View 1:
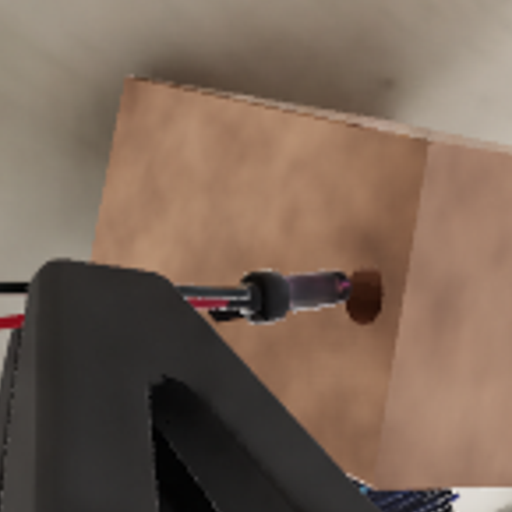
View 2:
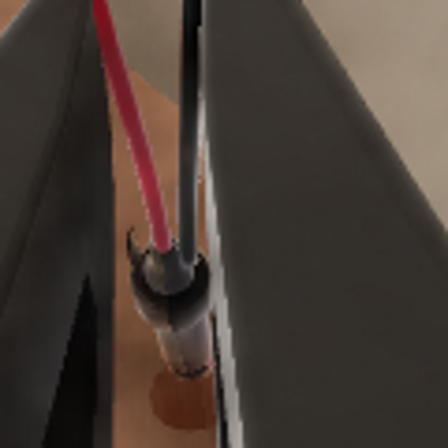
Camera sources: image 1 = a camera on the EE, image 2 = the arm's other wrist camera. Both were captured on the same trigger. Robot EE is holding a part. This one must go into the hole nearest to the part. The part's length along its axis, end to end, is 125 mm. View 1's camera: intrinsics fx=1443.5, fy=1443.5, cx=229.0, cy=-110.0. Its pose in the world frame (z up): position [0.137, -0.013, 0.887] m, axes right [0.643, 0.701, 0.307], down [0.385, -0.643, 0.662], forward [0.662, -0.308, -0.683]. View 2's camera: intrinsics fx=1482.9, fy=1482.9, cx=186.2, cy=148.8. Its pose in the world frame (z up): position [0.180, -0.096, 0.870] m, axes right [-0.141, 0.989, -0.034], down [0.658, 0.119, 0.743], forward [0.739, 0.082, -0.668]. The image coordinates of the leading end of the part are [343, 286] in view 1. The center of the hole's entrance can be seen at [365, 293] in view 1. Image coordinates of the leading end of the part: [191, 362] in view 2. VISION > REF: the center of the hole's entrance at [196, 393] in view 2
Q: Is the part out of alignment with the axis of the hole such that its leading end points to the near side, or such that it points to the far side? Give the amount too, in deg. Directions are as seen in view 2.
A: far side, 10°
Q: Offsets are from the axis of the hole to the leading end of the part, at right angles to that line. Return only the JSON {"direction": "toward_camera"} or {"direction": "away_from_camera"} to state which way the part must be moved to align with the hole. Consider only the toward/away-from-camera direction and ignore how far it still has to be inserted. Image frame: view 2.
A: {"direction": "toward_camera"}
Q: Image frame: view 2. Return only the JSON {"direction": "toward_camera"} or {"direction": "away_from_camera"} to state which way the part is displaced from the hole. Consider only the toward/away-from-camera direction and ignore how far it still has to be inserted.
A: {"direction": "away_from_camera"}
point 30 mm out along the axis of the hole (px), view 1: [152, 276]
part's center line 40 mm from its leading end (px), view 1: [66, 317]
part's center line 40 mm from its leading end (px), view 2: [123, 50]
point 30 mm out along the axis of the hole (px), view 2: [148, 125]
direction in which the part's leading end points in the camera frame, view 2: [0.09, 0.53, 0.84]
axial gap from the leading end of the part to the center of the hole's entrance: 2.8 mm
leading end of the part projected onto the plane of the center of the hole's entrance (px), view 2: [195, 383]
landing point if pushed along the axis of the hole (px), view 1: [361, 287]
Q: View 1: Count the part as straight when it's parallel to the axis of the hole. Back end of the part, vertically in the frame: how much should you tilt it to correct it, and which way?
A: 7°, up
